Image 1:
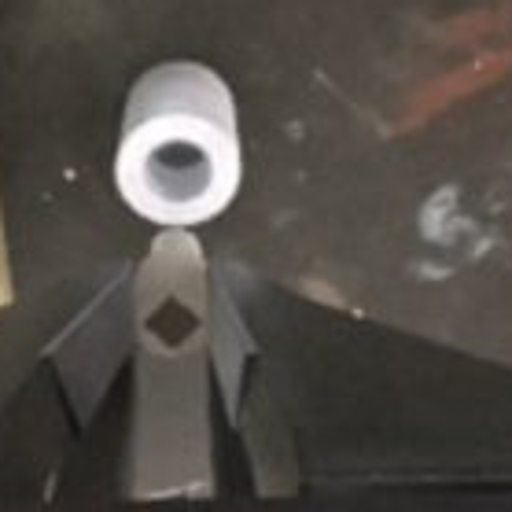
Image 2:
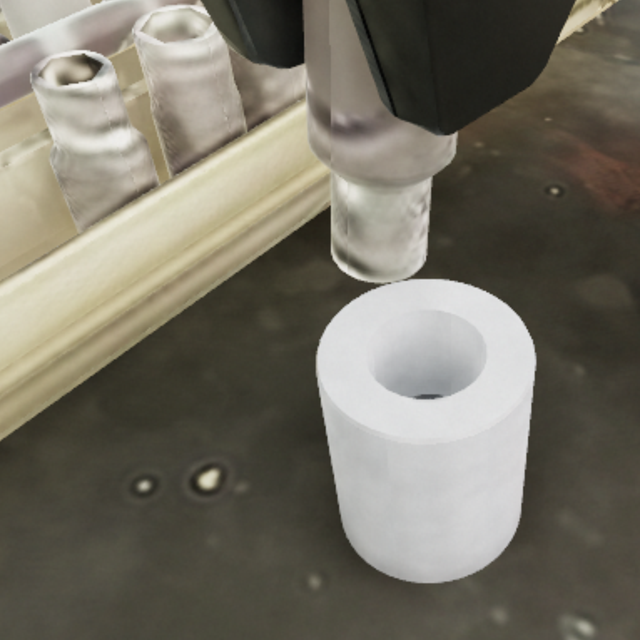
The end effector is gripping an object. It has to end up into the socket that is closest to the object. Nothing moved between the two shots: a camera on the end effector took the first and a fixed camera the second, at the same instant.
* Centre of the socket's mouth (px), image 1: (177, 172)
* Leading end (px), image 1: (175, 249)
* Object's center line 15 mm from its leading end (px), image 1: (174, 290)
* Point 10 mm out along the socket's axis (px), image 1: (176, 197)
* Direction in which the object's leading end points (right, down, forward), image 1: [-0.02, -0.39, 0.92]
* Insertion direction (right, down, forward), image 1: [-0.02, -0.50, 0.87]
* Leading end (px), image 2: (379, 256)
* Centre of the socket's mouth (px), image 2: (426, 352)
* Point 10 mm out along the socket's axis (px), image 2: (424, 285)
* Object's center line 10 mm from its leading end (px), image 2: (382, 158)
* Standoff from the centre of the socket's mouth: 18 mm
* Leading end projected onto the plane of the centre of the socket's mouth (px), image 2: (389, 385)
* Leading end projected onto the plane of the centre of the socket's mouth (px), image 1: (177, 200)
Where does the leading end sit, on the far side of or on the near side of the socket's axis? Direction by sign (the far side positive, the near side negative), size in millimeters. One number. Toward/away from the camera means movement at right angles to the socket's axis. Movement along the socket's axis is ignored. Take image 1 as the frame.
6
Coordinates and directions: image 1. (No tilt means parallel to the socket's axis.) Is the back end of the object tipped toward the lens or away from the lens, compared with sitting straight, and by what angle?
Toward the lens, 7°
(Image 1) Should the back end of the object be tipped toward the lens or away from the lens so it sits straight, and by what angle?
Away from the lens, 7°
